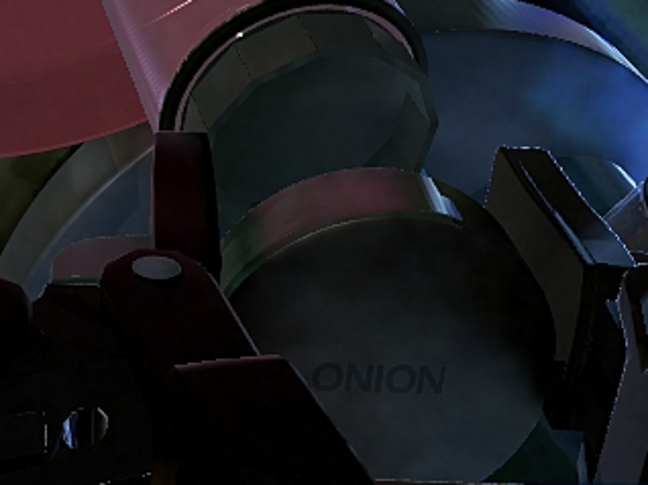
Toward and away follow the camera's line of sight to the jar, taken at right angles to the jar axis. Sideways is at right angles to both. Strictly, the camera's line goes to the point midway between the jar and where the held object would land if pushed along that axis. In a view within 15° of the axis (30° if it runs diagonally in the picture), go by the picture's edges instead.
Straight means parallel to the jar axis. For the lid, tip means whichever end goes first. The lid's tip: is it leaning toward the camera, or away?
away

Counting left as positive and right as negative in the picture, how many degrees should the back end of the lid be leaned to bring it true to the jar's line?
-4°

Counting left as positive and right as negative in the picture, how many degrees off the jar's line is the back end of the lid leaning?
4°

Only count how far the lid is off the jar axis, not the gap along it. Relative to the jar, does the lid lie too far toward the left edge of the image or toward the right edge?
It lies too far toward the left edge.

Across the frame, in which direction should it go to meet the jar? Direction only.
right
